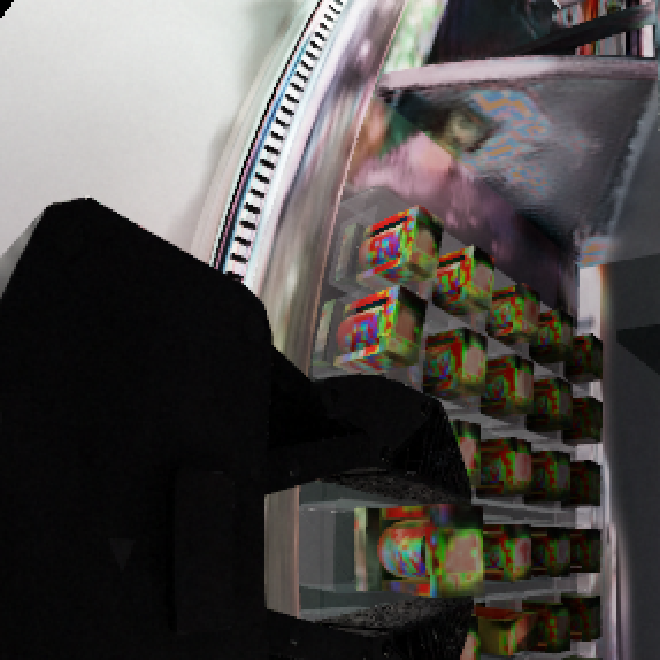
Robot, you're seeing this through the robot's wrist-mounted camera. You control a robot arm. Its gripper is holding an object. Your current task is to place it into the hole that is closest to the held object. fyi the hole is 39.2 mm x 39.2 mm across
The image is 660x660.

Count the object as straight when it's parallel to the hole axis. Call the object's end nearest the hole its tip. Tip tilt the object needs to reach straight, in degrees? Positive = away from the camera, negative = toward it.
-10.8°
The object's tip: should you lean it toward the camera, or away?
toward
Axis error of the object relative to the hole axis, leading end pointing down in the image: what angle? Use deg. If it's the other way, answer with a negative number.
+0.3
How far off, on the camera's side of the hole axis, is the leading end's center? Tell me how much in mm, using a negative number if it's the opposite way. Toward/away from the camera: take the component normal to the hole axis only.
+4.8
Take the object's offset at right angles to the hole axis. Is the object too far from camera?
No
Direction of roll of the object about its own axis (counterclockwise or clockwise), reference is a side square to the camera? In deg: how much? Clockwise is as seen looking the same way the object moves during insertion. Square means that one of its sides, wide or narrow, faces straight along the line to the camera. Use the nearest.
counterclockwise, 1.6°
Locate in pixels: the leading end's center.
(385, 548)
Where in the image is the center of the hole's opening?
(369, 547)
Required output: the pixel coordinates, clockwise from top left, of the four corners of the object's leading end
(353, 516), (414, 518), (415, 578), (354, 581)
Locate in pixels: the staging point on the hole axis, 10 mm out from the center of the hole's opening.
(384, 548)
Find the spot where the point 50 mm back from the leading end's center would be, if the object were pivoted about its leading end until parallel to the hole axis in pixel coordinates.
(476, 551)
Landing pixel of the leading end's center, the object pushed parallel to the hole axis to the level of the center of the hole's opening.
(361, 547)
